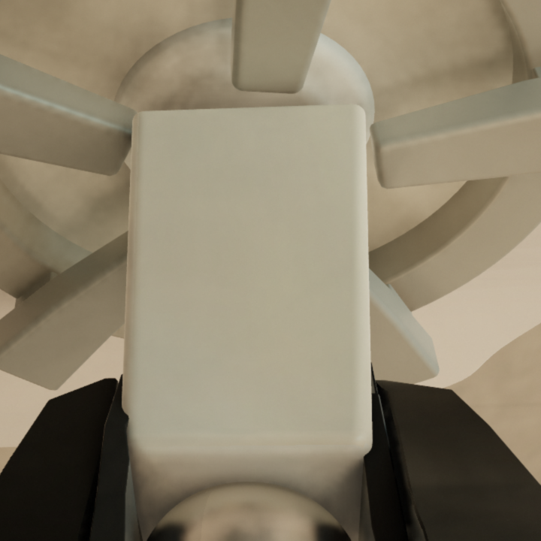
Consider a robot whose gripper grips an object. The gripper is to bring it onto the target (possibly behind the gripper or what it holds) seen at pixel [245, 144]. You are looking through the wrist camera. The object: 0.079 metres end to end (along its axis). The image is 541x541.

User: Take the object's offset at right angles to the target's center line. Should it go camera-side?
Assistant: No.
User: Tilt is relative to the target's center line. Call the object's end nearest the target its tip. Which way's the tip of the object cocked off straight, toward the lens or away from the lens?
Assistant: Away
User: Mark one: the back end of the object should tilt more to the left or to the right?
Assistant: right
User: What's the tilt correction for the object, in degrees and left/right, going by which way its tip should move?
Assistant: 3° left
